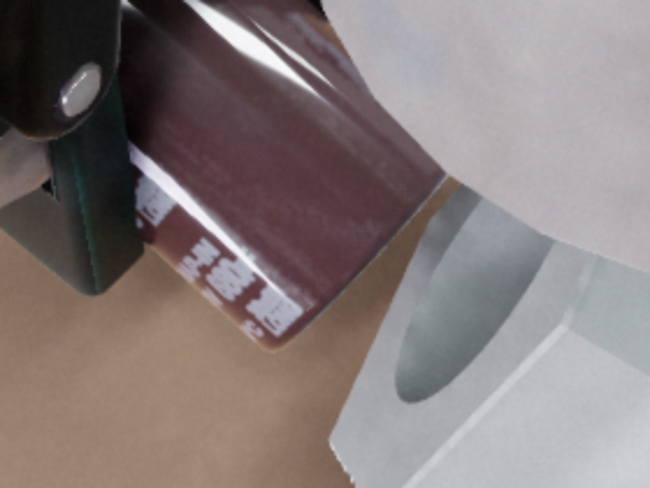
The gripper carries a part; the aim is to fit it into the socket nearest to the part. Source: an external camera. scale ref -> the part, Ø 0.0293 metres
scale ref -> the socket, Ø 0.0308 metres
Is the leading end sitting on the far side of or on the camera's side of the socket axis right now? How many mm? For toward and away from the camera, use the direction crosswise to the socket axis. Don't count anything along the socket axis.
12 mm to the far side
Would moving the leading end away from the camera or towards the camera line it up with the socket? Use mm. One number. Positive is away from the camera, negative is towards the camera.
-12
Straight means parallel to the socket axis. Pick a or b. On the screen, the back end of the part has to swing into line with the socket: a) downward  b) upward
a
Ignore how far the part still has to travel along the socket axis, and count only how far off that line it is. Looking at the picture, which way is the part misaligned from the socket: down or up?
Down
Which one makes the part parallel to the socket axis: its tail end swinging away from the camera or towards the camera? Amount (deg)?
10 deg towards
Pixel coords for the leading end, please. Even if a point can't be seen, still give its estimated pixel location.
(370, 252)
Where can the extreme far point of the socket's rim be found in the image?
(449, 246)
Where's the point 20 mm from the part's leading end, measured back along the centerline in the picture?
(225, 121)
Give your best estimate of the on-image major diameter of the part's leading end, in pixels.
290
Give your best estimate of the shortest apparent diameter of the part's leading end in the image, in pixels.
16
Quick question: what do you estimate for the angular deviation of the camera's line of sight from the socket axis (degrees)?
74
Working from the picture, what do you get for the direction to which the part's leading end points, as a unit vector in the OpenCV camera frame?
[0.74, 0.68, -0.06]
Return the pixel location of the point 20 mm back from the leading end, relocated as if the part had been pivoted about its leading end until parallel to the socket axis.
(203, 154)
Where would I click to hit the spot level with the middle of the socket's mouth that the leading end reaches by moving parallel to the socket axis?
(433, 290)
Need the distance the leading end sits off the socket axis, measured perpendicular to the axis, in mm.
13
